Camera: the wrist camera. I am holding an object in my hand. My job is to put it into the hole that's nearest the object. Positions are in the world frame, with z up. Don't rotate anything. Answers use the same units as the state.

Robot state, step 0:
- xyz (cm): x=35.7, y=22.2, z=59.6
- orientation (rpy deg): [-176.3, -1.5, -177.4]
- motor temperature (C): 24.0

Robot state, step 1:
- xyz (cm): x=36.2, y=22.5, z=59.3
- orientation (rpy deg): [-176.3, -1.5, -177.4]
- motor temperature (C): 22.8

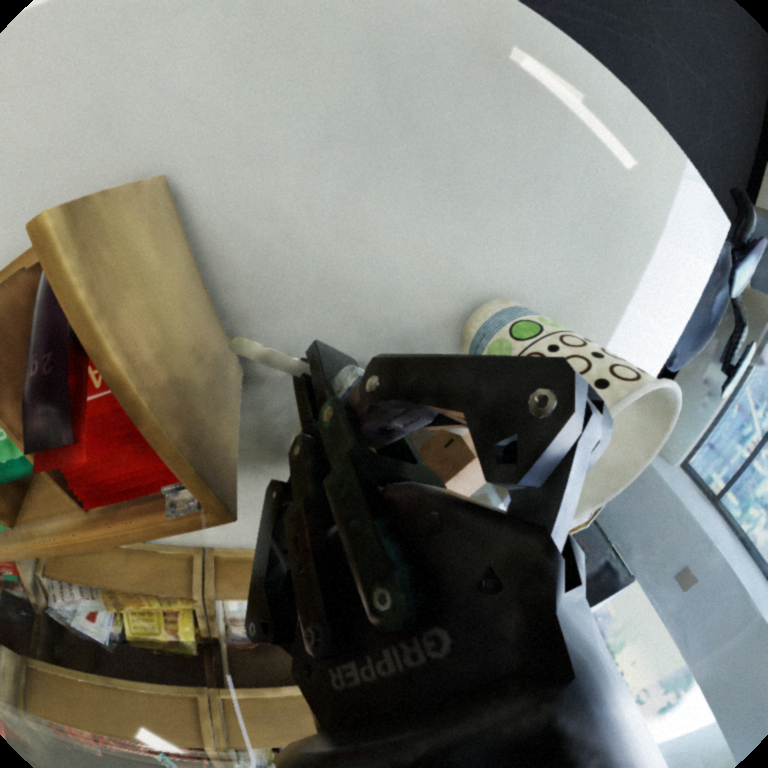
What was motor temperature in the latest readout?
22.8 C
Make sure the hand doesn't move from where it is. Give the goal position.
x=36.2, y=22.5, z=59.3
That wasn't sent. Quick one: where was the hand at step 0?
x=35.7, y=22.2, z=59.6
